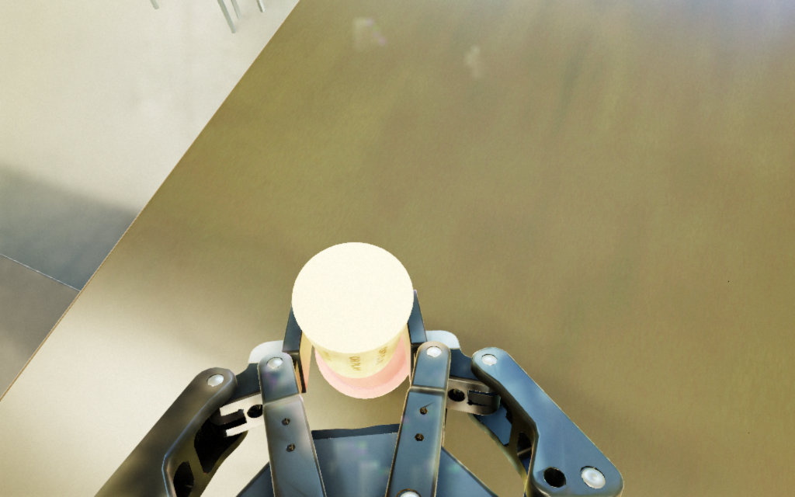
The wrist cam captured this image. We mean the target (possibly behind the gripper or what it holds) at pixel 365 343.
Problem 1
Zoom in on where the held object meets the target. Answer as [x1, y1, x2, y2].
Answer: [280, 250, 460, 430]
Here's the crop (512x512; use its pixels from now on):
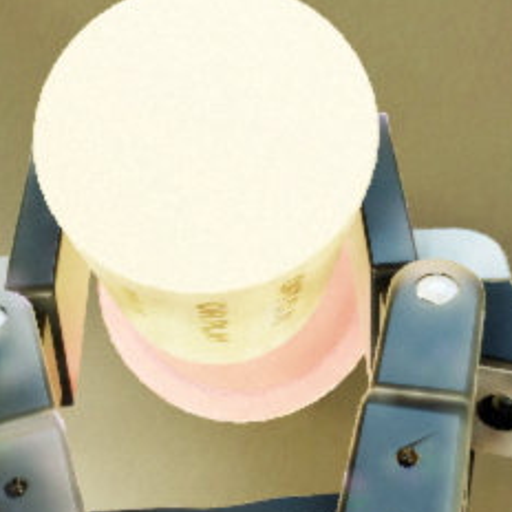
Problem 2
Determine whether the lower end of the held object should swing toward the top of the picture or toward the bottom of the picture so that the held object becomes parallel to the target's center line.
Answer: Up
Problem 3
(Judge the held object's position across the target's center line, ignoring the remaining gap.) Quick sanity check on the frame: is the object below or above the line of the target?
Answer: Below
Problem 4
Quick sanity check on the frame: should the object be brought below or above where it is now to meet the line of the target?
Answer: Above
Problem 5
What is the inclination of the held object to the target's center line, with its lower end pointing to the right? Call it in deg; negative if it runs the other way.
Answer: -4.0
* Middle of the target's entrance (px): [242, 266]
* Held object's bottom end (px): [220, 253]
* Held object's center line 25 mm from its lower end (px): [215, 199]
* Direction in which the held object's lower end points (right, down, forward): [-0.04, 0.51, 0.86]
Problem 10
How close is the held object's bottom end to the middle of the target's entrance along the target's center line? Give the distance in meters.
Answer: Unclear from nearly end-on: about 0.0020 to 0.0270 m. A look from the side would help.
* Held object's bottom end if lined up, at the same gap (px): [229, 239]
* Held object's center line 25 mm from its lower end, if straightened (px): [202, 219]
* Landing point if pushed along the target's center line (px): [234, 279]
